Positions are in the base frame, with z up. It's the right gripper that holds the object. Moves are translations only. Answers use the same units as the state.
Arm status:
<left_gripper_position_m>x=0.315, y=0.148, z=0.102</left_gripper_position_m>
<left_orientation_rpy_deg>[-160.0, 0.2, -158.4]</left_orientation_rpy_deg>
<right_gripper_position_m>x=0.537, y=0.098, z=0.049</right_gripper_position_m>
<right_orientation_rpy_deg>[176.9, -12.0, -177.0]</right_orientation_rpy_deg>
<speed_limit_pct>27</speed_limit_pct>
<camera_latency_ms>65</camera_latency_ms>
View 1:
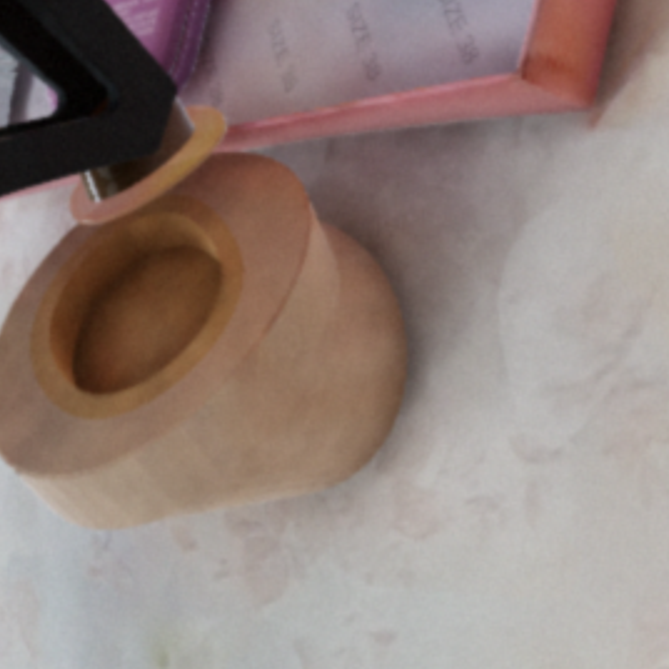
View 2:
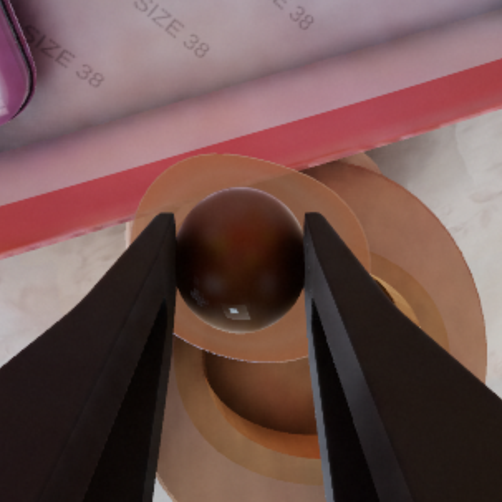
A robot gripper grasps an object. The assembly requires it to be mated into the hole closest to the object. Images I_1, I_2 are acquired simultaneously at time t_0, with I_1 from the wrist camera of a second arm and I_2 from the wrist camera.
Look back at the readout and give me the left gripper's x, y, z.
x=0.315, y=0.148, z=0.102
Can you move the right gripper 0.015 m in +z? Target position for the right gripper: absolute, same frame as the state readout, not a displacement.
x=0.537, y=0.098, z=0.064
